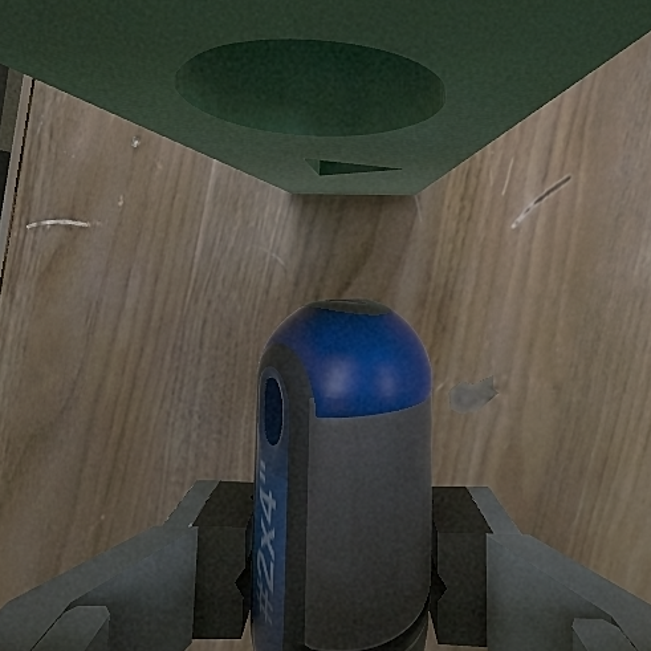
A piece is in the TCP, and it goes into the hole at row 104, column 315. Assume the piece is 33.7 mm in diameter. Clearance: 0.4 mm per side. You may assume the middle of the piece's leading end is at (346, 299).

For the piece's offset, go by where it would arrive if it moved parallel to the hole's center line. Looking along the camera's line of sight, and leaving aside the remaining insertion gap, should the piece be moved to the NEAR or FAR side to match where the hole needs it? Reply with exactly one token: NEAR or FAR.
NEAR
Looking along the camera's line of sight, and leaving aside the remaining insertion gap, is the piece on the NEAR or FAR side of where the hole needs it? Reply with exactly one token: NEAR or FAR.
FAR
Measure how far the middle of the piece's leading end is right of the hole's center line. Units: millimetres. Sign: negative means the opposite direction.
5.6
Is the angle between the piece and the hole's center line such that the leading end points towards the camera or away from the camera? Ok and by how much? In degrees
Away, 7 degrees
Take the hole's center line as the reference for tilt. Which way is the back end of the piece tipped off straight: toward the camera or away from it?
The back end is tipped toward the camera.
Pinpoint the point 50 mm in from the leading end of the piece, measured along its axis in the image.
(341, 563)
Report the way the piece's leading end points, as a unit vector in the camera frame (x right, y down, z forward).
[0.02, -1.00, 0.07]
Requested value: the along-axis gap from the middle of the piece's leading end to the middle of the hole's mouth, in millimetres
31.1 mm
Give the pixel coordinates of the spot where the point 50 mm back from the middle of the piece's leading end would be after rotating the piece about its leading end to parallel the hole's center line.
(341, 537)
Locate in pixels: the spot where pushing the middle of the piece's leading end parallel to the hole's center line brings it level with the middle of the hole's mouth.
(349, 143)
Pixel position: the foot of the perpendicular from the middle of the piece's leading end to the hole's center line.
(311, 330)
